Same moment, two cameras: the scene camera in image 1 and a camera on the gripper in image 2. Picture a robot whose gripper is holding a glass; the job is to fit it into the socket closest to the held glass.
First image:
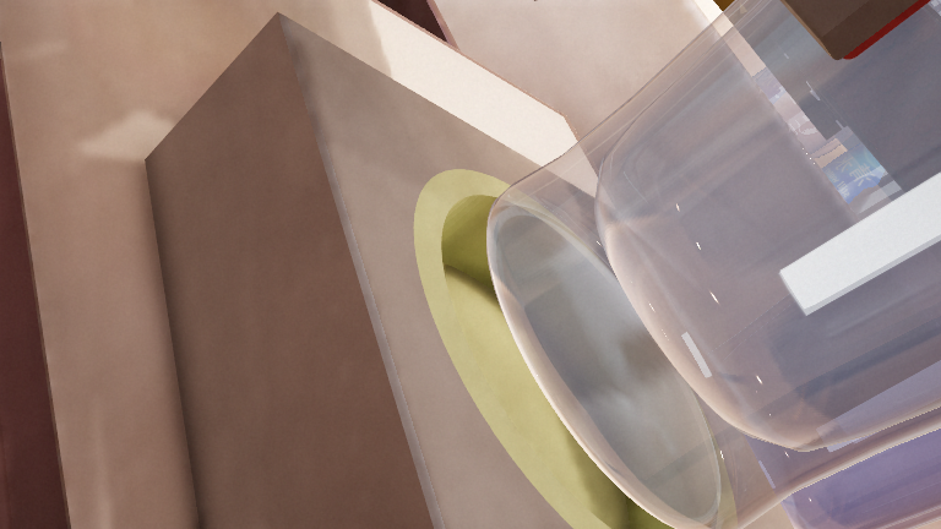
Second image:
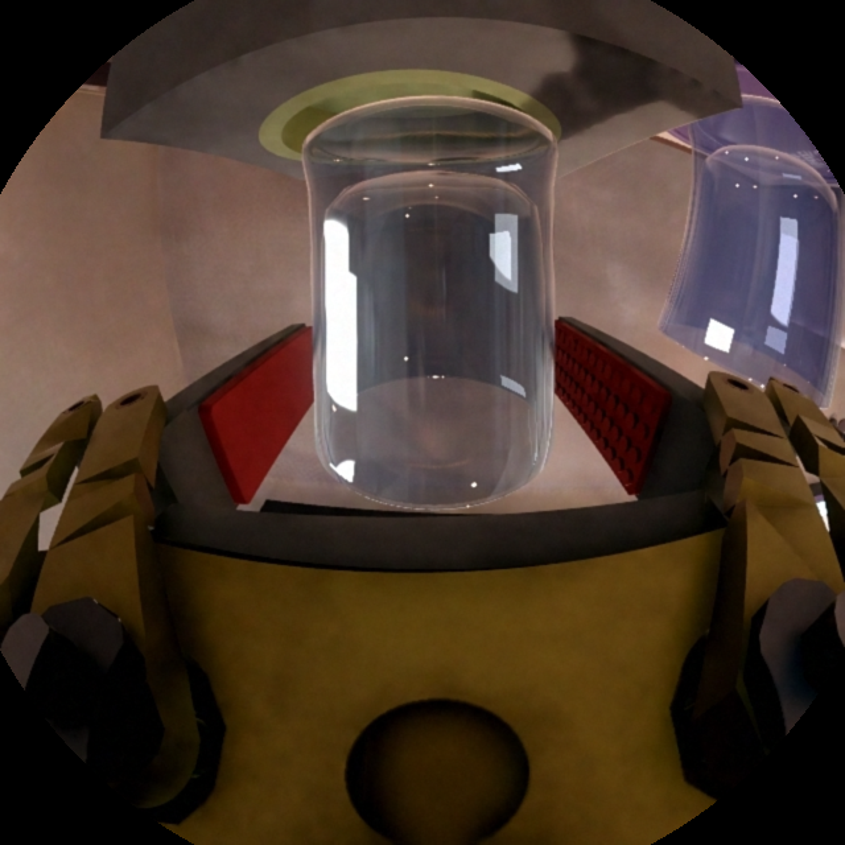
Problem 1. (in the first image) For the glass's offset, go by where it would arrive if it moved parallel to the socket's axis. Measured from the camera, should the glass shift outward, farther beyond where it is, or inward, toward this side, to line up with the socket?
Inward
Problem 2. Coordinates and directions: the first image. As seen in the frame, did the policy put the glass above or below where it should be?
Below
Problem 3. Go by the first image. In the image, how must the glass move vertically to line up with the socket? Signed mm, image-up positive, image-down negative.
+1.7 mm
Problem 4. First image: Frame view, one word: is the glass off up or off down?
down
